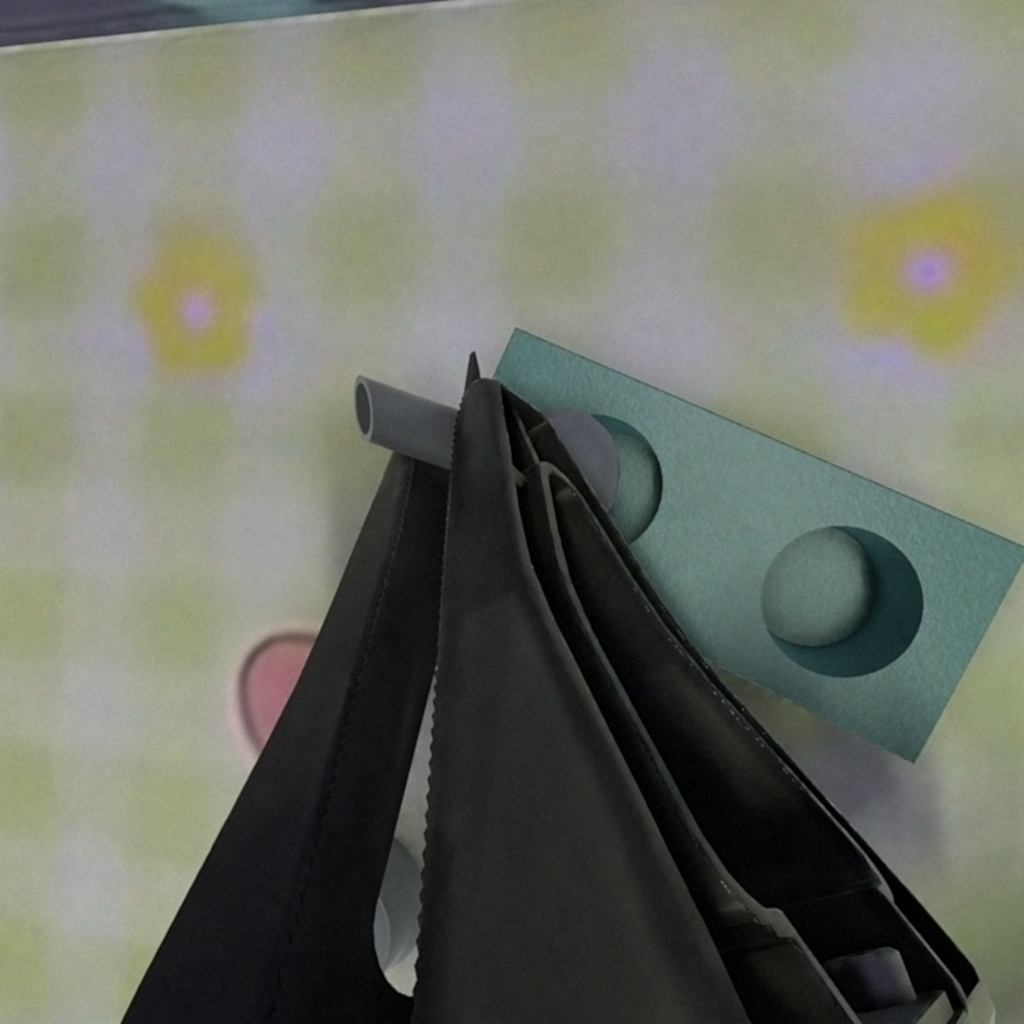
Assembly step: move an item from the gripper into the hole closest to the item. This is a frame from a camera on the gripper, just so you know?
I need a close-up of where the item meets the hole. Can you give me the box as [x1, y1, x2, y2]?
[230, 260, 740, 770]
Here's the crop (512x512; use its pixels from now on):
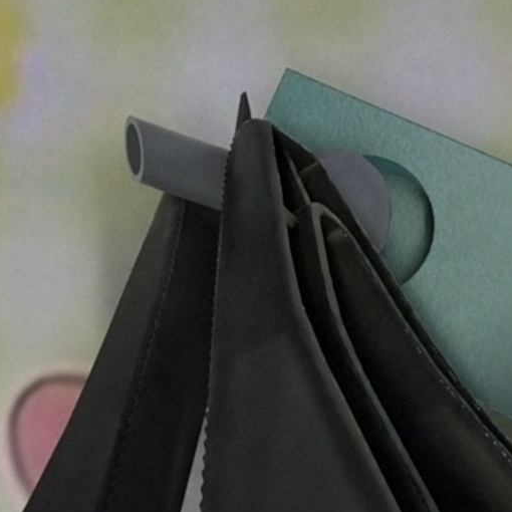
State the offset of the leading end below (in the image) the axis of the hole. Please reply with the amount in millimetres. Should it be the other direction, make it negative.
-1.2
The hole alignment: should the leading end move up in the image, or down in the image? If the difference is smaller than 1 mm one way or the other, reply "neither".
down
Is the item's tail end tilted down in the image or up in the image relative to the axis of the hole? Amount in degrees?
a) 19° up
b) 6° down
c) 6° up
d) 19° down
c
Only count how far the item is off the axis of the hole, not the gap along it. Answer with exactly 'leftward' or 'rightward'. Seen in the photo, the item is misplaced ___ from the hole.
leftward
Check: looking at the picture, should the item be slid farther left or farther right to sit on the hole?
Farther right
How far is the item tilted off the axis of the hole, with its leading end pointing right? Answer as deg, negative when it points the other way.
16
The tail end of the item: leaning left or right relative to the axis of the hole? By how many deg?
left, 16°
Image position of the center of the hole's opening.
(362, 225)
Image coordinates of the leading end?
(329, 215)
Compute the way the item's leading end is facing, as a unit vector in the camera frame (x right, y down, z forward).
[0.49, 0.10, 0.87]
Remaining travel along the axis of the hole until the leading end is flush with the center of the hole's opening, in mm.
Hard to tell when looking along the axis: probably 4 to 17 mm. A side view would settle it.
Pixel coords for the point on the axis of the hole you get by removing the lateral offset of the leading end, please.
(354, 223)
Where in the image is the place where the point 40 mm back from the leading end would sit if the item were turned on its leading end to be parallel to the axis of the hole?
(263, 195)
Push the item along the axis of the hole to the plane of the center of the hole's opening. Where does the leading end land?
(338, 218)
